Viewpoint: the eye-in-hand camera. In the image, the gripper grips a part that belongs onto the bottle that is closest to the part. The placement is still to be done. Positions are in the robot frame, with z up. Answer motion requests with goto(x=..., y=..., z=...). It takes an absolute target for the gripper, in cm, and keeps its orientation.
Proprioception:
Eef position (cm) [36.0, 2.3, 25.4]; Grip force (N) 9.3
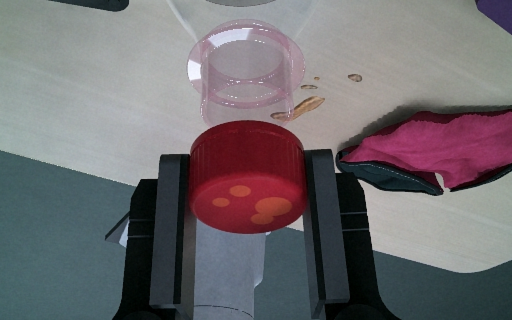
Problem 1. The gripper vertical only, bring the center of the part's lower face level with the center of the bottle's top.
goto(x=36.0, y=2.3, z=24.3)
